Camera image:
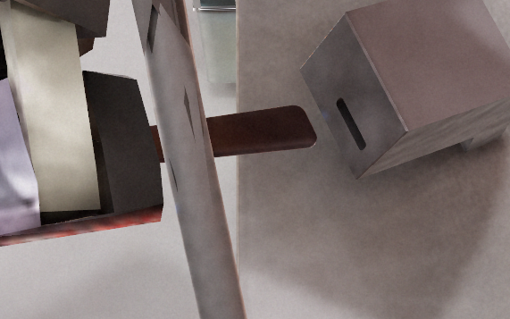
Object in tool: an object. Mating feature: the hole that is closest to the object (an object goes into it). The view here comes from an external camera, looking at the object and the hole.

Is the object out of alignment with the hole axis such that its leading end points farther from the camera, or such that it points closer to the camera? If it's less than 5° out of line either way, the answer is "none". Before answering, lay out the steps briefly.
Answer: If it were straight, the object would be seen about 58° from end-on
It's seen about 65° from end-on
Its rear end leans 65 - 58 = 7° farther from the camera, so its leading end points closer to the camera
=> closer
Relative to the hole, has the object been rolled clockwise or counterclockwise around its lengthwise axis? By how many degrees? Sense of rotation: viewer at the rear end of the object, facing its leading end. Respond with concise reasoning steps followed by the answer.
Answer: Across its leading end, its midline runs from (301, 107) to (319, 143)
Matched to the hole, that would run from (303, 103) to (317, 147)
So it's rolled about 16° counterclockwise
=> 16° counterclockwise
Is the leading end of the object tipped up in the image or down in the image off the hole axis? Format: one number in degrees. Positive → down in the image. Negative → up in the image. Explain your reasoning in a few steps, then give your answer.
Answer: Leading end at (310, 125)
20 mm back along its center line: (239, 134)
If it were straight, that would be at (246, 145)
The difference has a component of 13.5 px up in the image
At about 3.96 px/mm, that's 13.5 / 3.96 = 3.4 mm
Its rear end leans asin(3.4 / 20) = 10° that way, so its leading end points down in the image
=> 10
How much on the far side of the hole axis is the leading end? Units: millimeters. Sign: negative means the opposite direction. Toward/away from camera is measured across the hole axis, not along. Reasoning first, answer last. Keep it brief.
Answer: Leading end at (310, 125), hole at (351, 123)
Gap along the axis ≈ 11.1 mm
Pushed straight in, it lands at (344, 114)
Its miss has a component of 3.4 px farther from the camera
Scale that way ≈ 2.11 px/mm
Offset = 3.4 / 2.11 = 1.6 mm
=> 1.6
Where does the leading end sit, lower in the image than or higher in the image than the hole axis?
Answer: higher
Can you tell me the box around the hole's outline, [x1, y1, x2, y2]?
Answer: [335, 95, 367, 151]
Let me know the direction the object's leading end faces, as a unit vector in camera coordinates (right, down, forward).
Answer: [0.91, -0.14, 0.39]
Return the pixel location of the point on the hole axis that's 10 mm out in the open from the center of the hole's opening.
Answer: (320, 134)
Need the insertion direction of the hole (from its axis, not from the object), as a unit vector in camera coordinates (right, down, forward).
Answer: [0.82, -0.29, 0.49]
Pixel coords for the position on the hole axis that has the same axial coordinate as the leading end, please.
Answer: (317, 135)
